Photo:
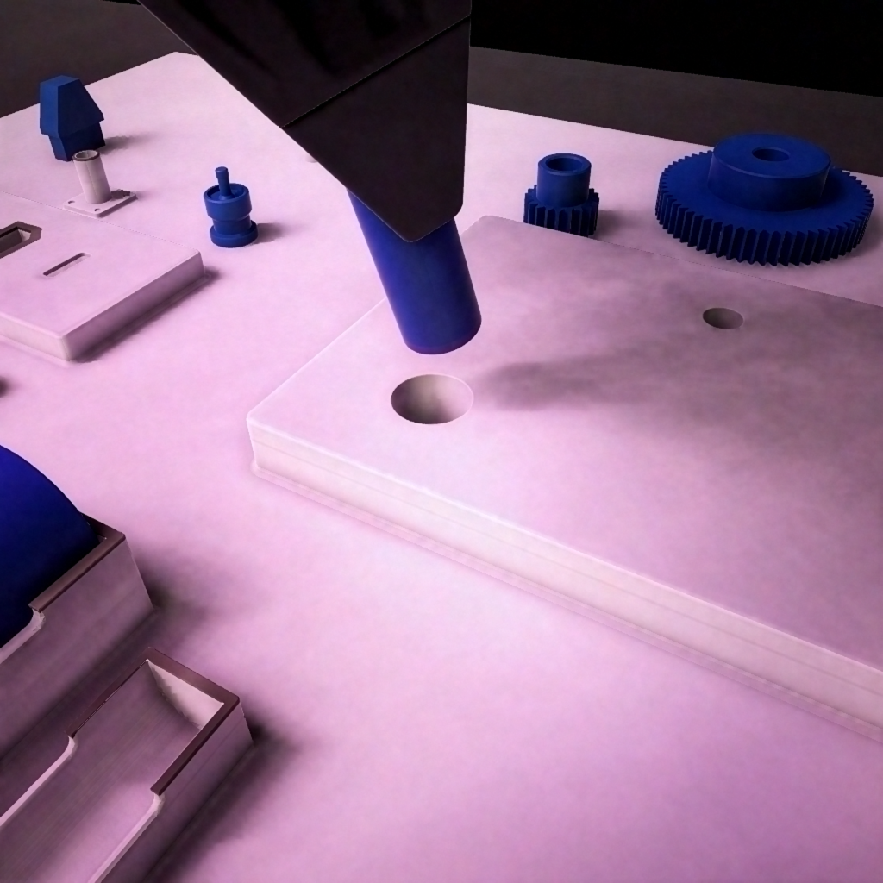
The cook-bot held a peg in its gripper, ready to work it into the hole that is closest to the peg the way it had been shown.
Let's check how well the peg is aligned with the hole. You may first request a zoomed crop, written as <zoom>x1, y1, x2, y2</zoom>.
<zoom>310, 190, 590, 470</zoom>
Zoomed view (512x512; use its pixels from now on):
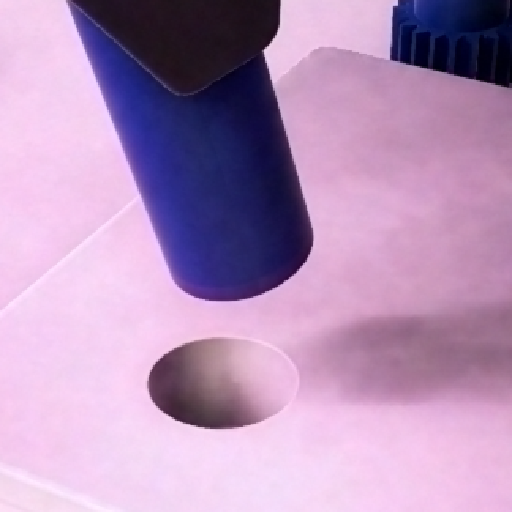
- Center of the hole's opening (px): (222, 380)
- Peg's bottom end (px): (241, 252)
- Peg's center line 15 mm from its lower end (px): (205, 141)
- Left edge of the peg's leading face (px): (169, 266)
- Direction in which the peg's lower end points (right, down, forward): [0.24, 0.64, 0.73]
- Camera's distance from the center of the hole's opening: 17.2 cm
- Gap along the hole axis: 16.1 mm
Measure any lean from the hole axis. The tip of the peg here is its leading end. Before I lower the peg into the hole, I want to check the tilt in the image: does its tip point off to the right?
Yes
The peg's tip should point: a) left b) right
a
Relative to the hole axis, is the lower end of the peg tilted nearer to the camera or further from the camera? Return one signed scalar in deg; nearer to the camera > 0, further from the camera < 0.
-8.0
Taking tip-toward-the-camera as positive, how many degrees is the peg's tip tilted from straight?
-8.0 degrees
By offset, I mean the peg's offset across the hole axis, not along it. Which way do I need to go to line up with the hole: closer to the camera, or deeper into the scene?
Closer to the camera.
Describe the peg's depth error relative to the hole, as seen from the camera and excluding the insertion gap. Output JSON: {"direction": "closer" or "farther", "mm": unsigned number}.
{"direction": "farther", "mm": 1.4}
